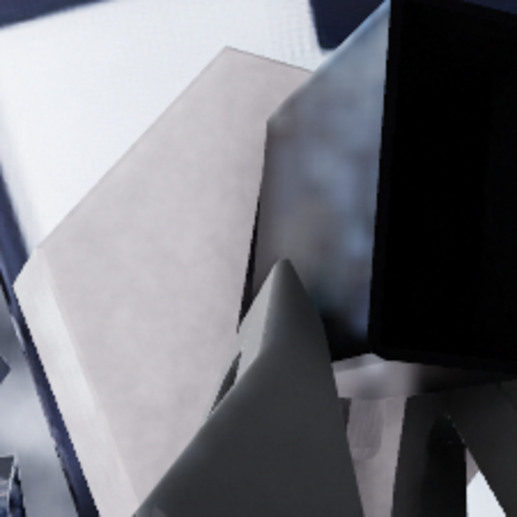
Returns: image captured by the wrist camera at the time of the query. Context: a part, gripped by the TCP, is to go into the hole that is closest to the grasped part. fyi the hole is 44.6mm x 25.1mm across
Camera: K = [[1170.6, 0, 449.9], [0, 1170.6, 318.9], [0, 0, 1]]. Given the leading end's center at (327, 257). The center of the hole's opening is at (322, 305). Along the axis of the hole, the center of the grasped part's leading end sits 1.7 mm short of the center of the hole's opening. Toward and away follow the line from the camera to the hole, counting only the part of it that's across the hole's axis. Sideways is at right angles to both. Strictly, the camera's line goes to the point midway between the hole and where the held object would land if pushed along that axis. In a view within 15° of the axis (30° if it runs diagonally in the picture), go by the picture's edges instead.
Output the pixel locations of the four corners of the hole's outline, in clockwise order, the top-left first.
(266, 147), (416, 186), (378, 462), (219, 438)
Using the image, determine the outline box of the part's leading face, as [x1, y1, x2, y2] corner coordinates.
[242, 109, 406, 402]
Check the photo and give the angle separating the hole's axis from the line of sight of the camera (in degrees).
20 deg
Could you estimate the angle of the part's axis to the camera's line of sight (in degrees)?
21 deg
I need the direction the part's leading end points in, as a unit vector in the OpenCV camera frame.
[-0.42, 0.12, 0.90]
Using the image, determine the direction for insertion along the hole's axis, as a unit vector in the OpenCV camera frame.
[-0.42, 0.11, 0.90]
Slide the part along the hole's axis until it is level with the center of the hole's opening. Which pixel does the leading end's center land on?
(324, 258)
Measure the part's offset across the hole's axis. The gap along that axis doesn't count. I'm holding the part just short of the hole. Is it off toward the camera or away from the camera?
It's off away from the camera.
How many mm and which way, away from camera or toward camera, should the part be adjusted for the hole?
3.4 mm toward the camera.
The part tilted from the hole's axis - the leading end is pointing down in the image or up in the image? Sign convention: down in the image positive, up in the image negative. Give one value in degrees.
0
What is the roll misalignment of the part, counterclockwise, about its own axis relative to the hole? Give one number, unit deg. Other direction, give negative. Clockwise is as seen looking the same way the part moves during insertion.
+4
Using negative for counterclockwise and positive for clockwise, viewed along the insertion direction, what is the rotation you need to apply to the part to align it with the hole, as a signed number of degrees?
+4°
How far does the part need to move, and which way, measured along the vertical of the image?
6.5 mm toward the bottom
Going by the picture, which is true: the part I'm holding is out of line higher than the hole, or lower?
higher
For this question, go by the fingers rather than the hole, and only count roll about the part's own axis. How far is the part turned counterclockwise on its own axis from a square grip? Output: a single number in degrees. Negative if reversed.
+11
